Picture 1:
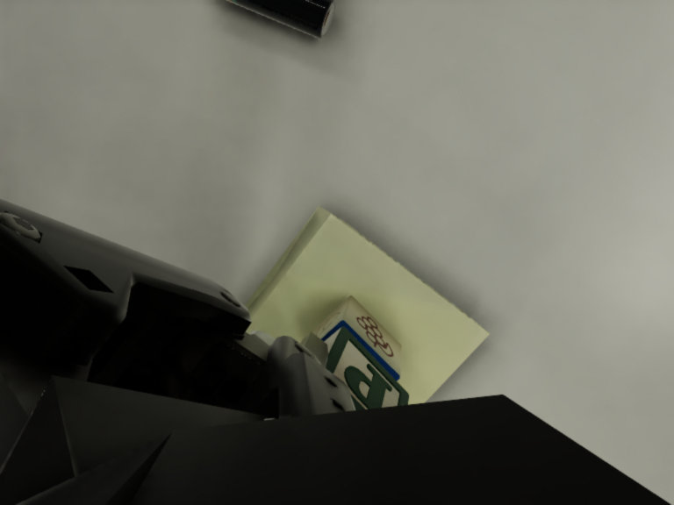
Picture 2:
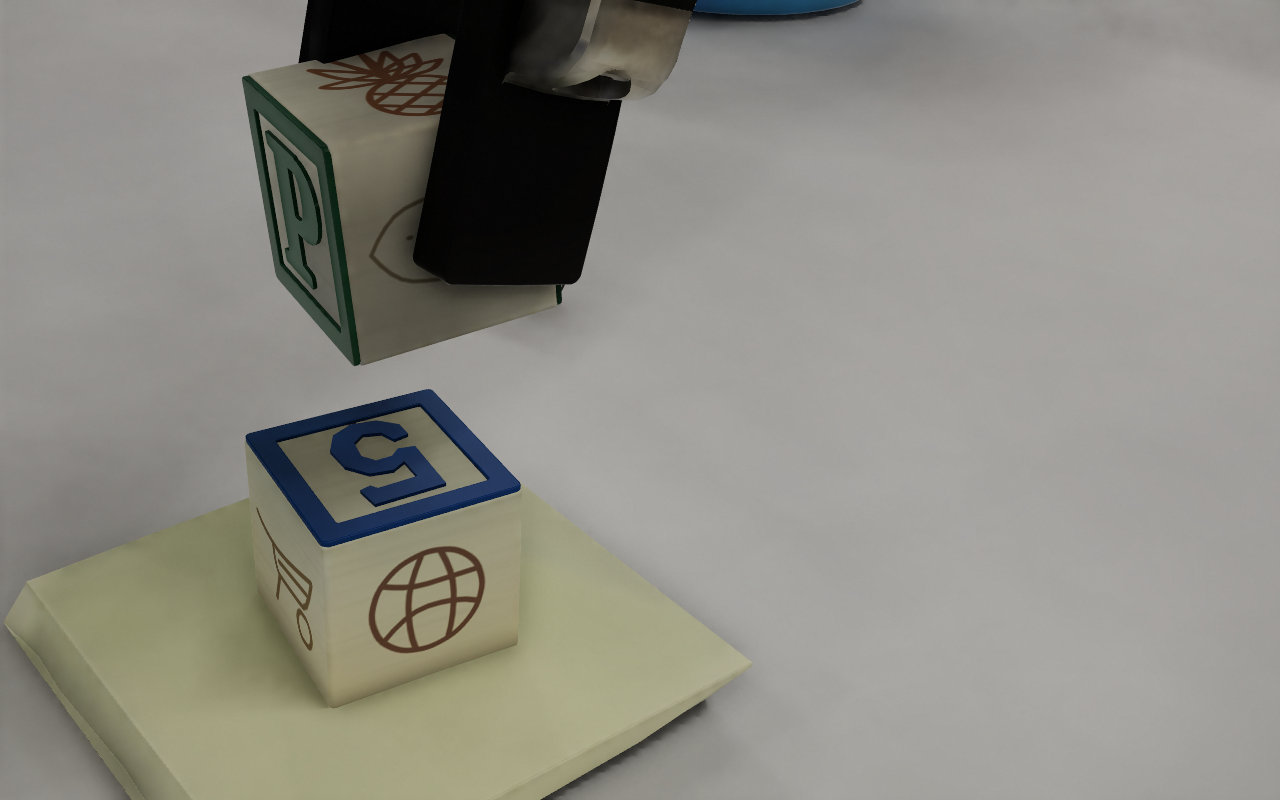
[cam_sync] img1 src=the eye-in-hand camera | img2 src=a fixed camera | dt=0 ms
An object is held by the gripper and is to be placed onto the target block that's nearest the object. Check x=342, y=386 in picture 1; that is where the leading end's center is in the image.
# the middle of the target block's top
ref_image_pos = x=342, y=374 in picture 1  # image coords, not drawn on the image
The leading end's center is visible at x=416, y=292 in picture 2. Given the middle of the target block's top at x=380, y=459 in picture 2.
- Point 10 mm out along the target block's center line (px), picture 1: x=338, y=387
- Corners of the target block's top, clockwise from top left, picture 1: x=285, y=371, x=342, y=319, x=401, y=377, x=342, y=427
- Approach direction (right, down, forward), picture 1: [0.13, -0.23, 0.96]
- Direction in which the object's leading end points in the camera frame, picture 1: [0.21, -0.27, 0.94]
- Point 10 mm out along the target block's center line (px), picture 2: x=378, y=398
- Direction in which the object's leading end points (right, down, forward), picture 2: [0.02, 0.84, 0.54]
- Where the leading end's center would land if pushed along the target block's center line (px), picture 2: x=418, y=435
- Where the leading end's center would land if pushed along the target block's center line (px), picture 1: x=350, y=355

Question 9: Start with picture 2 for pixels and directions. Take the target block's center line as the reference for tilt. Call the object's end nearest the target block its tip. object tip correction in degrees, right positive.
-5

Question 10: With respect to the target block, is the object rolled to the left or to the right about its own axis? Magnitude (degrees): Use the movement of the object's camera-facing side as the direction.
Left, 2°

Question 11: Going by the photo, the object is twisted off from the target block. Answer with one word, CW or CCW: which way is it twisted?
CW

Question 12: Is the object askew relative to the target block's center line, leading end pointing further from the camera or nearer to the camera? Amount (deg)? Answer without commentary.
Further, 1°

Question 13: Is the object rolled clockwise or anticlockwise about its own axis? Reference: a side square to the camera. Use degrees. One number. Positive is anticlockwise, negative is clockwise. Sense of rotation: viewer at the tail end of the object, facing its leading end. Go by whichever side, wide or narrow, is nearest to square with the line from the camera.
+21

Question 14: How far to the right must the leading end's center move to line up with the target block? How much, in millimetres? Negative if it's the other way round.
-5.4

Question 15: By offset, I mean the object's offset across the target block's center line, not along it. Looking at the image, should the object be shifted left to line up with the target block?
Yes

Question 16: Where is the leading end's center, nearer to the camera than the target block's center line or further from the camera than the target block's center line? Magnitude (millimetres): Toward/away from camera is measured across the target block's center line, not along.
Further, 5.9 mm

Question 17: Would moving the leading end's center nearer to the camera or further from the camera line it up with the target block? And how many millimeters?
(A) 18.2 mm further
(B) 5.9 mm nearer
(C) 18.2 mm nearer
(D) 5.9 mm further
B
